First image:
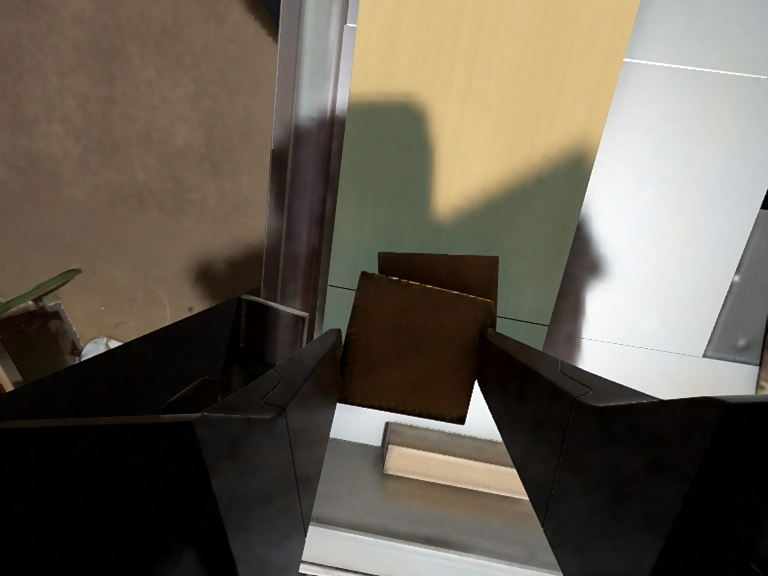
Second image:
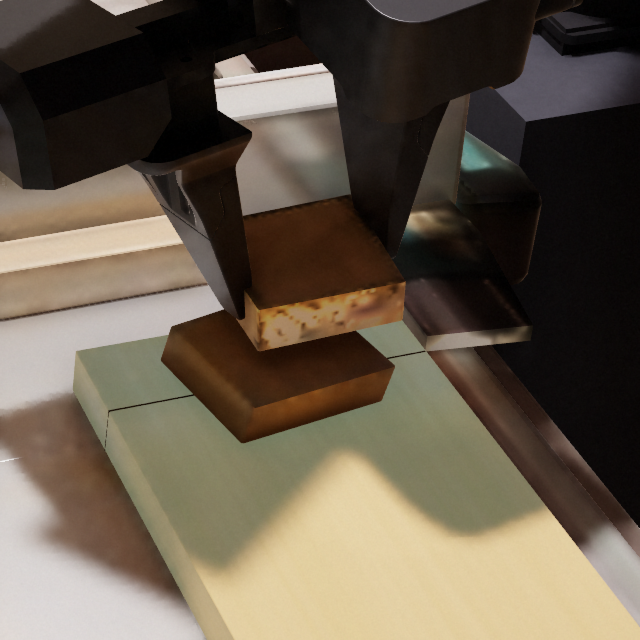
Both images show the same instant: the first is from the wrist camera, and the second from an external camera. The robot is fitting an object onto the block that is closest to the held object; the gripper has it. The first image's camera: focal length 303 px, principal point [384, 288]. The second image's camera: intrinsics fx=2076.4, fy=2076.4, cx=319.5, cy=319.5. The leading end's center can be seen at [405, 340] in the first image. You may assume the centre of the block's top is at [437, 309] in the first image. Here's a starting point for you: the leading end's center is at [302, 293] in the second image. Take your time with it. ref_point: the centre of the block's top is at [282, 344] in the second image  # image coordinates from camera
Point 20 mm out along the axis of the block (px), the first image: [444, 326]
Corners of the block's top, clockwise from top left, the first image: [376, 252], [500, 248], [496, 365], [381, 365]
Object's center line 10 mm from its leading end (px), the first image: [407, 351]
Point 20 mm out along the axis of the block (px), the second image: [287, 286]
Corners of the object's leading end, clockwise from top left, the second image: [199, 263], [349, 234], [405, 323], [246, 355]
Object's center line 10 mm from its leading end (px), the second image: [303, 265]
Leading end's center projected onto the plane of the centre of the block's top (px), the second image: [300, 314]
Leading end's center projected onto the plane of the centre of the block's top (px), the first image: [405, 333]
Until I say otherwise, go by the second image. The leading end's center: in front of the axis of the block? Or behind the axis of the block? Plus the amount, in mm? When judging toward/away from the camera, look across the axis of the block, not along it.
15.4 mm behind
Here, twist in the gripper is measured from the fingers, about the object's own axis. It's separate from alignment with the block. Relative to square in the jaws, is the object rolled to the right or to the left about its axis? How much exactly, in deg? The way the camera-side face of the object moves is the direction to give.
15° left
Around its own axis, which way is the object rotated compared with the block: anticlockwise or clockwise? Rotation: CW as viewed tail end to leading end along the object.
Clockwise
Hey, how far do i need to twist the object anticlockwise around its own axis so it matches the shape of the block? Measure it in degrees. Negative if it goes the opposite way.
15
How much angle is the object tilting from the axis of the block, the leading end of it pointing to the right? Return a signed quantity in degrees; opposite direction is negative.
4
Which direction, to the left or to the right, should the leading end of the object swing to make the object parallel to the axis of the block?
Left
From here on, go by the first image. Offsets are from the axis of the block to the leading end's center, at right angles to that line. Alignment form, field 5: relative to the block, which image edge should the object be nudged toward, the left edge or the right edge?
Right edge
